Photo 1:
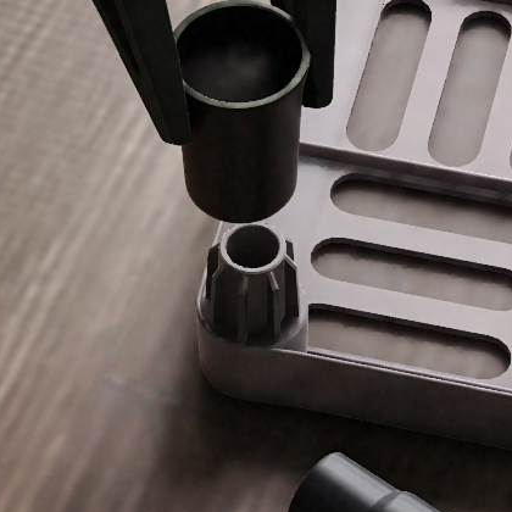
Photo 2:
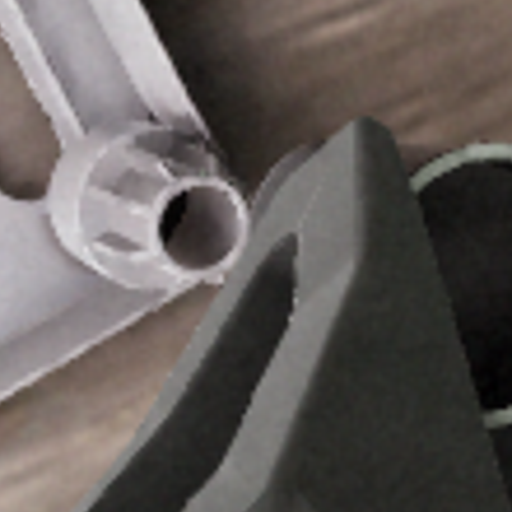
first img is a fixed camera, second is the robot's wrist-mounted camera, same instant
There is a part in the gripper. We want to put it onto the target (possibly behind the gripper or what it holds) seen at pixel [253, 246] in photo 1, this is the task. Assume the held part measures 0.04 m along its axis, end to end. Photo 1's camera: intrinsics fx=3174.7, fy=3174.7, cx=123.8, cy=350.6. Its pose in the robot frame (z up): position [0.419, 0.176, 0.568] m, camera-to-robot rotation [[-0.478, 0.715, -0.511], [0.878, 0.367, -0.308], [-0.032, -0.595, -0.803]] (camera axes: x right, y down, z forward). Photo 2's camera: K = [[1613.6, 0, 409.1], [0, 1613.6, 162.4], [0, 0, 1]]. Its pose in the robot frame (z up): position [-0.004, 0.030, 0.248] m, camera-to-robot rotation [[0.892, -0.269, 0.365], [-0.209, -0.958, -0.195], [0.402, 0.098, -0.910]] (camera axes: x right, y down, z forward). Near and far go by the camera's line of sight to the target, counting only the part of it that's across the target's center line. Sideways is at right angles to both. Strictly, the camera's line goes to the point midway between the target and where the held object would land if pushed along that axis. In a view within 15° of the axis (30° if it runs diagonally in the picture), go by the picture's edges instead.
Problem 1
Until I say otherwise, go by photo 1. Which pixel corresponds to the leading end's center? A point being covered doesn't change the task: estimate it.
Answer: (241, 183)
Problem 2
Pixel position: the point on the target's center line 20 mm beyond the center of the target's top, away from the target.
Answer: (253, 185)
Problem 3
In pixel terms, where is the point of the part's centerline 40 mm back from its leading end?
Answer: (238, 52)
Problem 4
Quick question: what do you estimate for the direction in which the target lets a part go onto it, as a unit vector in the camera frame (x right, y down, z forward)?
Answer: [0.03, 0.60, 0.80]
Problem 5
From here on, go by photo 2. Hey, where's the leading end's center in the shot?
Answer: (334, 230)
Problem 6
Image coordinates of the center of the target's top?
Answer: (200, 227)
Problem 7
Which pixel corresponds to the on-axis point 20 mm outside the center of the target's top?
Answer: (246, 249)
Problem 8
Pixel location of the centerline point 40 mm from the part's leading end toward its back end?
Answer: (492, 287)
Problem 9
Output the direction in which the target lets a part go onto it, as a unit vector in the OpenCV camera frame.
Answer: [-0.40, -0.10, 0.91]
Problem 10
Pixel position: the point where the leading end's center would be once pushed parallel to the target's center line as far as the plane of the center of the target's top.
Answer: (253, 200)
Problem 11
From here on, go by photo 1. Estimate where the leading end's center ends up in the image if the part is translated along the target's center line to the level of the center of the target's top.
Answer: (241, 275)
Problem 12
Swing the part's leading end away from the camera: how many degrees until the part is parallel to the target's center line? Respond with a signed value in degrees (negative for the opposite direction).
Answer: -1
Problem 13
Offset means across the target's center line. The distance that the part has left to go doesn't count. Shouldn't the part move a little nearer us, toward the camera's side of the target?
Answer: No
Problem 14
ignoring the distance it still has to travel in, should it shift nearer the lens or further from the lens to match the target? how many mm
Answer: further from the lens, 8 mm
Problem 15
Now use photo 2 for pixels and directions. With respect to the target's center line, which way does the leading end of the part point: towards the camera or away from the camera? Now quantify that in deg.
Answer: Towards, 1°
